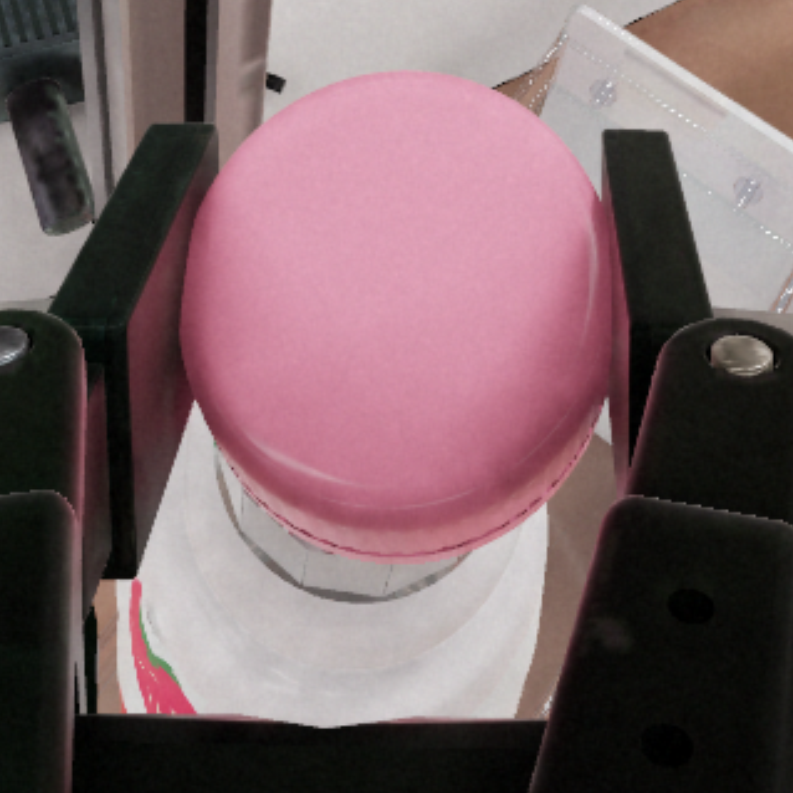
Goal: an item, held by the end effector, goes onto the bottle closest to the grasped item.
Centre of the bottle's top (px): x=374, y=389
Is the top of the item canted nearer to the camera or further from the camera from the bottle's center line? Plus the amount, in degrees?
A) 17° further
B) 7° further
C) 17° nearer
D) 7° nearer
D
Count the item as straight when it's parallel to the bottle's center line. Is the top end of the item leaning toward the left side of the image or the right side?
Left side
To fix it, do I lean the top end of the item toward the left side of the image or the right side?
Right side
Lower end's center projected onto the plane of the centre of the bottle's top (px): x=381, y=430
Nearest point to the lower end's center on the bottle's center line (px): x=397, y=282
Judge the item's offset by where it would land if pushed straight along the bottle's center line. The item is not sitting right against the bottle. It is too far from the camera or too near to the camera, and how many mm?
Too near to the camera, by 4.0 mm.
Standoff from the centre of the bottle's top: 29.2 mm
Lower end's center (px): x=406, y=326
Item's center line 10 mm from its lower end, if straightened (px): x=416, y=283
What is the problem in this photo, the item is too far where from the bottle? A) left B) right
B
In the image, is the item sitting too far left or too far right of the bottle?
Right
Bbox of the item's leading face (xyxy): [198, 125, 613, 563]
